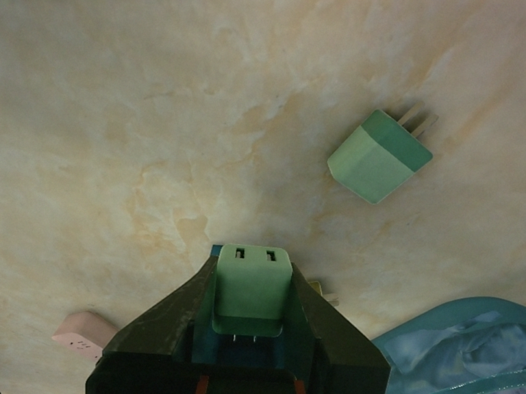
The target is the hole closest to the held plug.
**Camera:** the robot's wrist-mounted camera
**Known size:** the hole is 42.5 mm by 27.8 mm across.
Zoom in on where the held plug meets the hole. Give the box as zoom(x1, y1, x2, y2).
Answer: zoom(120, 170, 340, 390)
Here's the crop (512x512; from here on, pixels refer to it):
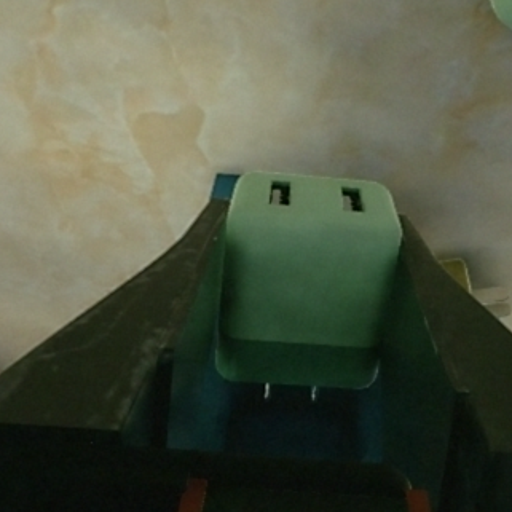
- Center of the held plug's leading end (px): (290, 398)
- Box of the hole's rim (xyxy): [210, 347, 370, 465]
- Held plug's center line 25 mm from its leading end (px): (300, 321)
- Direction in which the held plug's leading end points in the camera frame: [-0.12, 0.96, 0.24]
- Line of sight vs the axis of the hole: 23°
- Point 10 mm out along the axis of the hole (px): (297, 386)
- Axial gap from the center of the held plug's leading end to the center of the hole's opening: 6.8 mm
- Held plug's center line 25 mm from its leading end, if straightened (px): (295, 352)
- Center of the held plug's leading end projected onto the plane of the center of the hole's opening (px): (289, 408)
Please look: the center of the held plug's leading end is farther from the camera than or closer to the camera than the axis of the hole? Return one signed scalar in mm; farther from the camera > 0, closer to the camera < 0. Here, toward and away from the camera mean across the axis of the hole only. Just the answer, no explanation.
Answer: -1.8
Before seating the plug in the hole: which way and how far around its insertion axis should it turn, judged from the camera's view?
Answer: clockwise 2°
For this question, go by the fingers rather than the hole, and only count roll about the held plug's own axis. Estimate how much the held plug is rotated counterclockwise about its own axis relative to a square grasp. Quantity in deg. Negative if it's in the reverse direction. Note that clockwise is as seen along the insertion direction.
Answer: +1
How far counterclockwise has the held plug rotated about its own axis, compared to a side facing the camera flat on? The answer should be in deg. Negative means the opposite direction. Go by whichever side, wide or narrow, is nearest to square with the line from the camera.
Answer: +5
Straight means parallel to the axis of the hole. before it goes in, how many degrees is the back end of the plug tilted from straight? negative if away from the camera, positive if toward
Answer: -21°
